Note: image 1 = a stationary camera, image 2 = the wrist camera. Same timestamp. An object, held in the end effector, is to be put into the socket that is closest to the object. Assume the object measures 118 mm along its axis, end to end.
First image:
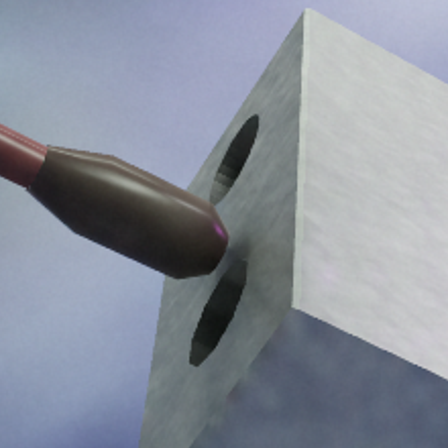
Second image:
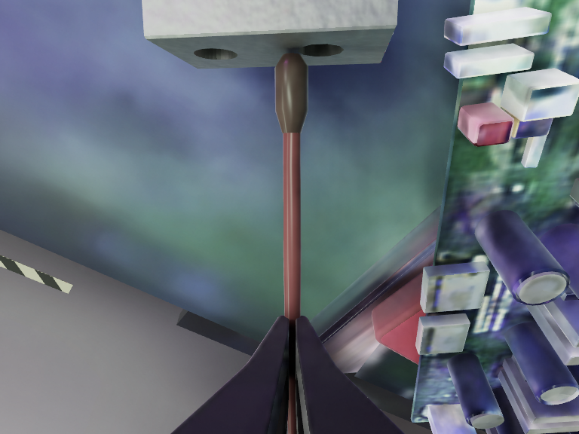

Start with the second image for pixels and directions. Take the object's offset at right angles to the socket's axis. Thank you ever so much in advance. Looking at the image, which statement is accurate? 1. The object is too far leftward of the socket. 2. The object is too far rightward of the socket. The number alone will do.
1
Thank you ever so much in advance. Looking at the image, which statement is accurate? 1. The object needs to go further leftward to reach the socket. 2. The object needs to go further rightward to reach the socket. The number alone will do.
2
